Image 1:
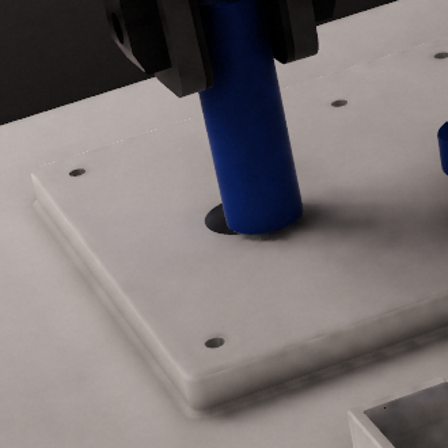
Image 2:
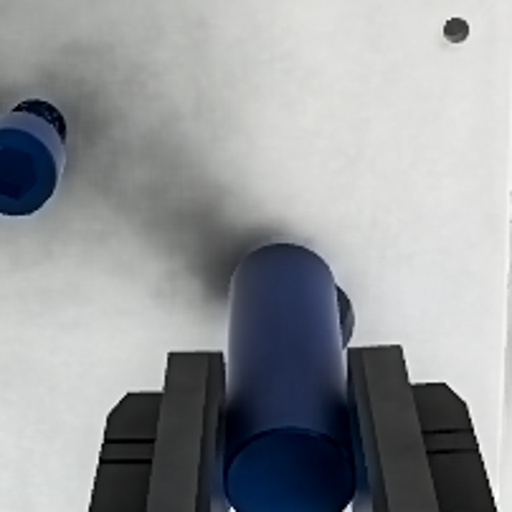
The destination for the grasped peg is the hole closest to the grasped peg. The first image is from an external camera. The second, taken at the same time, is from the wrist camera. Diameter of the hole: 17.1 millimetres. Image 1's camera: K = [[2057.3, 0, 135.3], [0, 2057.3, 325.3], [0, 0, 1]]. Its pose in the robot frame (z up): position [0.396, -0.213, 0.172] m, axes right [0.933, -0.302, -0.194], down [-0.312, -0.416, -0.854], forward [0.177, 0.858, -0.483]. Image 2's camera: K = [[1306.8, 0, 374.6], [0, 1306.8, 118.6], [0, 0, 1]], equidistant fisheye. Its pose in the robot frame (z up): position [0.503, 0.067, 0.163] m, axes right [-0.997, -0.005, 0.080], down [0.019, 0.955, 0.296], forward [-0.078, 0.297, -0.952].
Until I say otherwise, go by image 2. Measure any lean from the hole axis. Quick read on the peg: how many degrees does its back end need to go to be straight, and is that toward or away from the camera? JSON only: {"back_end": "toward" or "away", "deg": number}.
{"back_end": "toward", "deg": 4}

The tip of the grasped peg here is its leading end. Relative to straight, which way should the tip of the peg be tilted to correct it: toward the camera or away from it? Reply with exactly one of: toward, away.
away

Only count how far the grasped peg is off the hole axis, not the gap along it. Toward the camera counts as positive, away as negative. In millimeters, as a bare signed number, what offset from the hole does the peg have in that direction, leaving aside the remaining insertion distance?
6

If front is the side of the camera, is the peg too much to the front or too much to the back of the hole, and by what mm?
Too much to the front, 6 mm.

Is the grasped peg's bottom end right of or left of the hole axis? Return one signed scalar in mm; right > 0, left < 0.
-2

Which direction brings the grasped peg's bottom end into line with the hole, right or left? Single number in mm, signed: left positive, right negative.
-2
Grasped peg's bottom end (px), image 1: (265, 218)
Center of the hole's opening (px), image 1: (245, 214)
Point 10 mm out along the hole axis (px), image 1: (237, 171)
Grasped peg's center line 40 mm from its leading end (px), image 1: (227, 35)
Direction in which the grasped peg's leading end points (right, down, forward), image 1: [0.21, 0.88, 0.43]
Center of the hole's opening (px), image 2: (297, 322)
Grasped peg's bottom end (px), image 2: (282, 289)
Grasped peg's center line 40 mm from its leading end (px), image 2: (288, 440)
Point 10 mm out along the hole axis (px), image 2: (299, 352)
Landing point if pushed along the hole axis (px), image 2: (282, 287)
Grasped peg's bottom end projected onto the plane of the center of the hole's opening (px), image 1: (265, 221)
